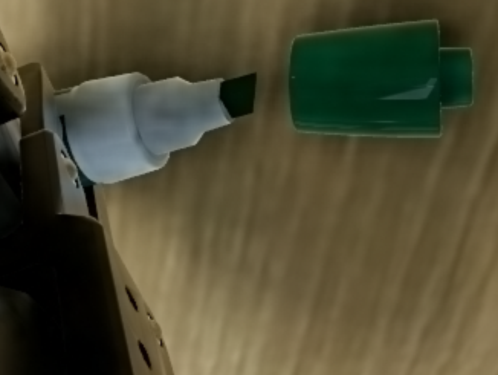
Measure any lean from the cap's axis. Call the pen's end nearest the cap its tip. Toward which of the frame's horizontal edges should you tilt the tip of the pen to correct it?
Toward the bottom edge
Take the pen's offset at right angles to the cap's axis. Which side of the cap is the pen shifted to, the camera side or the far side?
The camera side, 8.6 mm.
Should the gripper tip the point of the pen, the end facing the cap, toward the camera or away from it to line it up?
Away from it
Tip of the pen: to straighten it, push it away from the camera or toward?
Away
